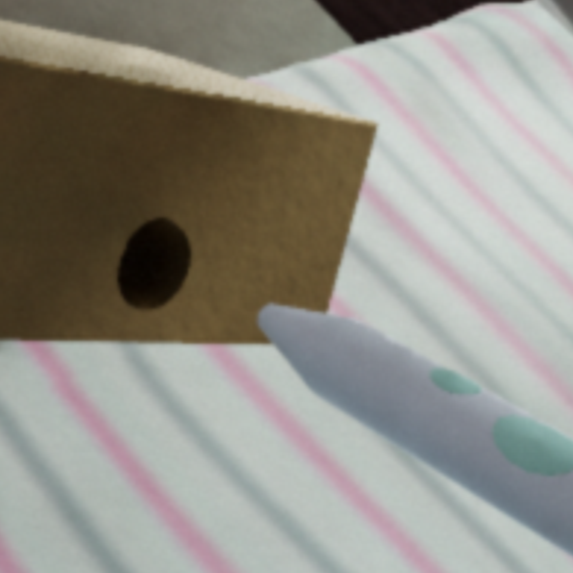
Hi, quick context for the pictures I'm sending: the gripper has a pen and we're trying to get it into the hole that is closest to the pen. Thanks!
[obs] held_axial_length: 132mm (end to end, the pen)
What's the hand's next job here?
Swing the pen's rear end 3 degrees toward the top of the picture and 3 degrees to the far side, pivoting on its leading end. Then guide it straight in.
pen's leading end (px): x=268, y=316
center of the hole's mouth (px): x=155, y=264
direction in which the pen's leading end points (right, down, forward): [-0.58, -0.33, 0.75]
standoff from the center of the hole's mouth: 20 mm
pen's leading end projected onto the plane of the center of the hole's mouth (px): x=152, y=261
